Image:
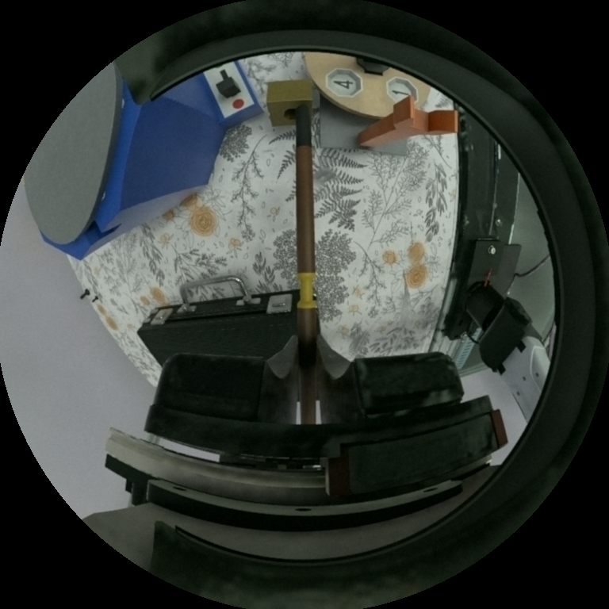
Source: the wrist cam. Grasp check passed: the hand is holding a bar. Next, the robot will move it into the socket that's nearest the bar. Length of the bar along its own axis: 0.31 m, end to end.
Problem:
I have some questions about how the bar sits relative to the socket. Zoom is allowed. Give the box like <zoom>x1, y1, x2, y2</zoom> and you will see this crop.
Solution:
<zoom>270, 70, 370, 170</zoom>
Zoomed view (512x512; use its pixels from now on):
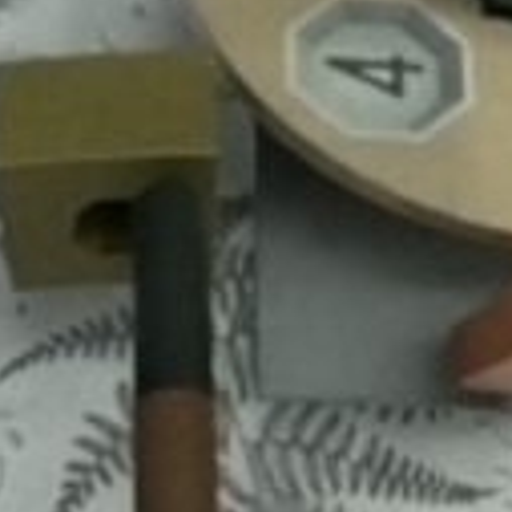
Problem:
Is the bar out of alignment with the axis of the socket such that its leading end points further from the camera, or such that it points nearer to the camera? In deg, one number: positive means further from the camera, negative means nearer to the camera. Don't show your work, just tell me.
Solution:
0
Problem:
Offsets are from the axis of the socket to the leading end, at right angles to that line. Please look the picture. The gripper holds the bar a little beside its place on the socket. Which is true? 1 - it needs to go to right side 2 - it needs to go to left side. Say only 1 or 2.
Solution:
2
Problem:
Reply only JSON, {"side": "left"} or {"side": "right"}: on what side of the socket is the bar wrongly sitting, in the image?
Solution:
{"side": "right"}
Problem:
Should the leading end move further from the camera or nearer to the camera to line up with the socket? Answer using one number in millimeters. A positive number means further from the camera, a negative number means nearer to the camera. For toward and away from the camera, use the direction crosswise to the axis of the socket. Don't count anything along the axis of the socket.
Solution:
10.8
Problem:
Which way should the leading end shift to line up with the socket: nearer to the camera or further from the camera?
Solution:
Further
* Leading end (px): (169, 194)
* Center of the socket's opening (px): (117, 227)
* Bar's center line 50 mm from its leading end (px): (174, 412)
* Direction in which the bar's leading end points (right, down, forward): [-0.02, -1.00, -0.10]
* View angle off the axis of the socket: 45°
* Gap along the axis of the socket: 2.3 mm
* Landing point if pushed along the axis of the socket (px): (169, 186)
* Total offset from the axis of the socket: 14.0 mm
